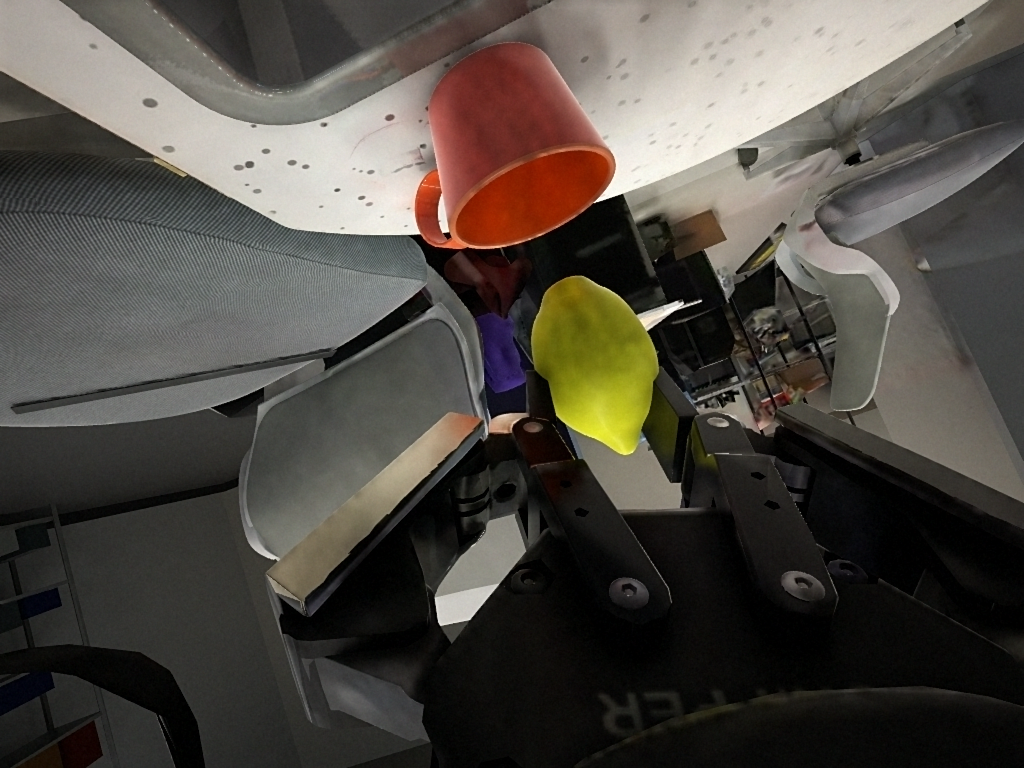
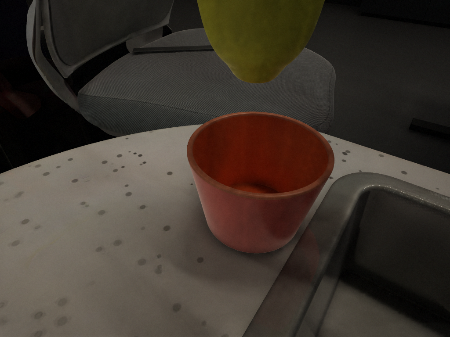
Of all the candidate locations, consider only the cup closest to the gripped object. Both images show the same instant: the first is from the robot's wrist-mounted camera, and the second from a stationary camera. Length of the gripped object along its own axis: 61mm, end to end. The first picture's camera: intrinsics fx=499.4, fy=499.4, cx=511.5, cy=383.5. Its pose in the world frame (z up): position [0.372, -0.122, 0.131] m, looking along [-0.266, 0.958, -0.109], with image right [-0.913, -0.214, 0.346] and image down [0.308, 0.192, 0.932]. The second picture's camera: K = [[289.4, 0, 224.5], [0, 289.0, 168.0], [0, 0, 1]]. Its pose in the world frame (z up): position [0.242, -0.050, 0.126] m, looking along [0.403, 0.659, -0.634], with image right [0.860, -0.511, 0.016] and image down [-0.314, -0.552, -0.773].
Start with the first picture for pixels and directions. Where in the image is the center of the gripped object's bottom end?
[563, 280]

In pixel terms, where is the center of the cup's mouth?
[533, 205]

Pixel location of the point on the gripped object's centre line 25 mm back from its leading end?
[589, 350]

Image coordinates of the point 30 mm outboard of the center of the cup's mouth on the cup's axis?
[565, 287]

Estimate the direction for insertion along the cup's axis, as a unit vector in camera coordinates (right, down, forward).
[-0.35, -0.93, 0.11]

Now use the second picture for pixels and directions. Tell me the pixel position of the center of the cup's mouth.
[259, 145]

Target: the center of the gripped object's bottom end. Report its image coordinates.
[256, 80]

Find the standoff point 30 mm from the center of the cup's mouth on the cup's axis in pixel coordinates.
[267, 72]

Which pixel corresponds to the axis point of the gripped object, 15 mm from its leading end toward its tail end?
[257, 33]

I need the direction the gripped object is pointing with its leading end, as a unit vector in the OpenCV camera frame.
[0.03, 0.80, 0.59]

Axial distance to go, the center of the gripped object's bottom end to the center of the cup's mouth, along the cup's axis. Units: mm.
26.3 mm

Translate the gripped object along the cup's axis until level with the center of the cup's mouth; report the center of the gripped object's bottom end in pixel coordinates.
[250, 142]

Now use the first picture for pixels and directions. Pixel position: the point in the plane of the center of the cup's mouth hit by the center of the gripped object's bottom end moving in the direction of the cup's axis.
[535, 209]

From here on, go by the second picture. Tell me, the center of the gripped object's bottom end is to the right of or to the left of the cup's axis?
Left

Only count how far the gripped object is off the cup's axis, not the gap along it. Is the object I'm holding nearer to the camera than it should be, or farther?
It's farther than it should be.

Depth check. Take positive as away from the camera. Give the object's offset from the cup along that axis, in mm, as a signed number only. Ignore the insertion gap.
+1.5

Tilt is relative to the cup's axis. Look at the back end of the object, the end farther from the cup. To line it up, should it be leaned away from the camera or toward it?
Toward it

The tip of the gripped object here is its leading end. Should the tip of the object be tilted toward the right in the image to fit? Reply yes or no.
no

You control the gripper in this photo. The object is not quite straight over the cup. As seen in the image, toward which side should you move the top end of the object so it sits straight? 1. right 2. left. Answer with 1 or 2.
1

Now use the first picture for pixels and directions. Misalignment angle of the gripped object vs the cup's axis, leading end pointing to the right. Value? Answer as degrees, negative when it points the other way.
+1
